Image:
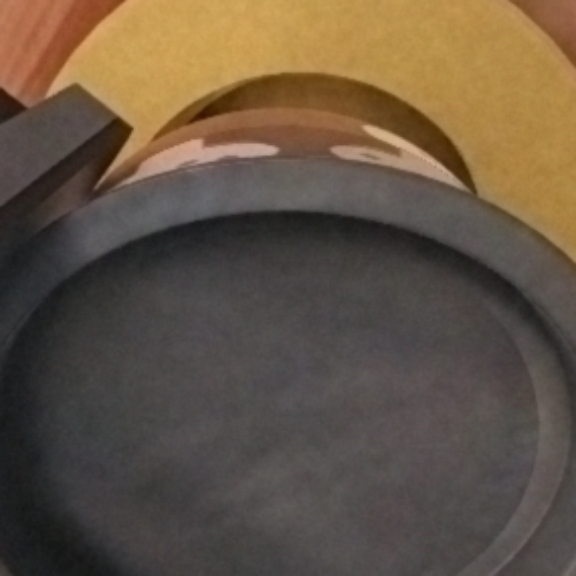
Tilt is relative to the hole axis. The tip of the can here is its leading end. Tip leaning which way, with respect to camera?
Toward the camera.
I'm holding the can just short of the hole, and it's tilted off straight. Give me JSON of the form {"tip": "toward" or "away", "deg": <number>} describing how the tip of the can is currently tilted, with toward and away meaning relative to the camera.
{"tip": "toward", "deg": 6}
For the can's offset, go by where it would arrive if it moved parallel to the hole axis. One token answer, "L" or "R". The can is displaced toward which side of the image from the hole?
R
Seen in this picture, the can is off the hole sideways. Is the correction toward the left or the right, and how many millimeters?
Toward the left, 0.9 mm
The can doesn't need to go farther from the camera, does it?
No, it doesn't.
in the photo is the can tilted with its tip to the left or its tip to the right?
left
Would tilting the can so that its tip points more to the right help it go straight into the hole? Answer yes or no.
yes
